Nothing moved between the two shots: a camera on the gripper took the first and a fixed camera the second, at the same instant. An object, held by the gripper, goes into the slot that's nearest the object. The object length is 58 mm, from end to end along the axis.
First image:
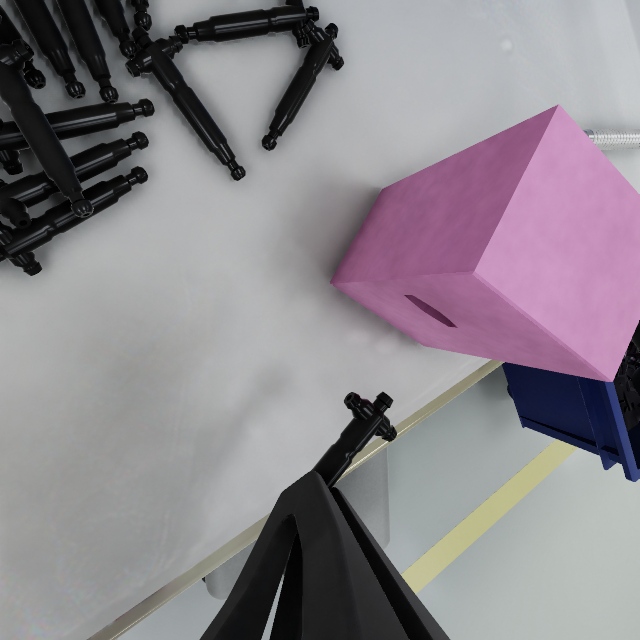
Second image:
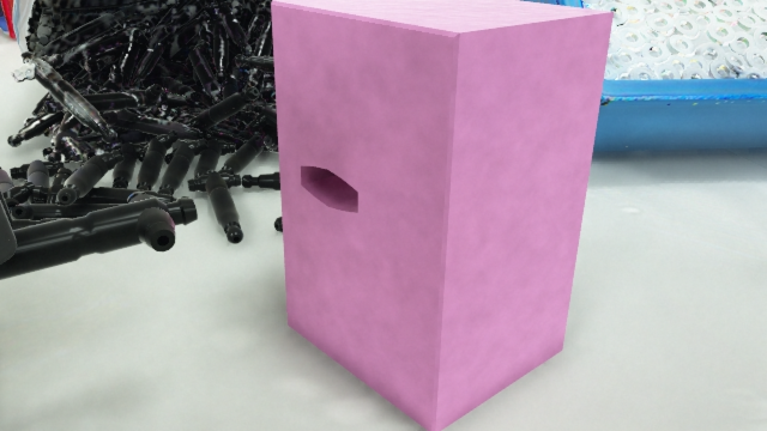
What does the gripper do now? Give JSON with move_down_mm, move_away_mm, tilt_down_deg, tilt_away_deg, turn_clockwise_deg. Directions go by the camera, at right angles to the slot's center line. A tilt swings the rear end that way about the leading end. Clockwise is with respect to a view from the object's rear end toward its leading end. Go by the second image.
{"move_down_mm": 3.7, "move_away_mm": -0.4, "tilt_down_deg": 2, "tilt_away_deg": -11, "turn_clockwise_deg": 0}
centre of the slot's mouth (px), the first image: [431, 311]
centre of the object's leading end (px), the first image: [387, 396]
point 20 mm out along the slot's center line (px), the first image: [404, 362]
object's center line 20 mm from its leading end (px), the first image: [348, 444]
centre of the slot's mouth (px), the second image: [328, 188]
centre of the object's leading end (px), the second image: [193, 209]
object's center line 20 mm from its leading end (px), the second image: [90, 234]
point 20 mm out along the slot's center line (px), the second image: [254, 210]
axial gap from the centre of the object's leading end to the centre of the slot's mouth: 32.7 mm
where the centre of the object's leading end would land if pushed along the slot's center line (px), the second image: [322, 173]
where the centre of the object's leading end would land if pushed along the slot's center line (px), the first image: [432, 308]

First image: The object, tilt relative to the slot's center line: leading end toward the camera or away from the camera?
away

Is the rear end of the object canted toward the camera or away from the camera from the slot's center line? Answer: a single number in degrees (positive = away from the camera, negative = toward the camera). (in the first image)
-3
